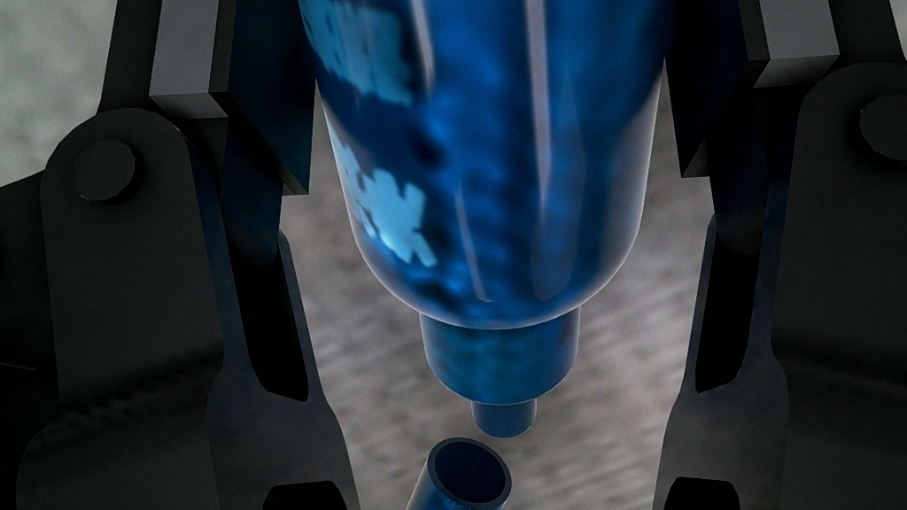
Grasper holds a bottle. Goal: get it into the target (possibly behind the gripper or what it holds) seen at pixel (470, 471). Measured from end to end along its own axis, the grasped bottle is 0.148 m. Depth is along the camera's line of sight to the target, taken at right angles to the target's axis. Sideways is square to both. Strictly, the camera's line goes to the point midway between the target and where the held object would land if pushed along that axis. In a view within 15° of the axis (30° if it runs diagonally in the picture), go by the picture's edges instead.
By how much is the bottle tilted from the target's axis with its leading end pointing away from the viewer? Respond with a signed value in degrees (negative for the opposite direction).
19

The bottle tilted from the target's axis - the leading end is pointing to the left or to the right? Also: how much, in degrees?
right, 16 degrees

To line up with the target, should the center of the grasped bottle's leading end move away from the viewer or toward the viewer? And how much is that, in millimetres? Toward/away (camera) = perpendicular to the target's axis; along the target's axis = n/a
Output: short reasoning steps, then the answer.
Leading end at (504, 412), target at (470, 471)
Gap along the axis ≈ 15.5 mm
Pushed straight in, it lands at (478, 465)
Its miss has a component of 8.9 px away from the viewer
Scale that way ≈ 3.6 px/mm
Offset = 8.9 / 3.6 = 2.5 mm
So: toward, 2.5 mm
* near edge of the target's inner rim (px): (457, 497)
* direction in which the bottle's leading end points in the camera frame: [0.08, 0.74, 0.67]
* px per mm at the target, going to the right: 5.0
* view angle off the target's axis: 44 degrees
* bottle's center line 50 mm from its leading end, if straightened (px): (610, 190)
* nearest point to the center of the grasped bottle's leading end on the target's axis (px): (495, 417)
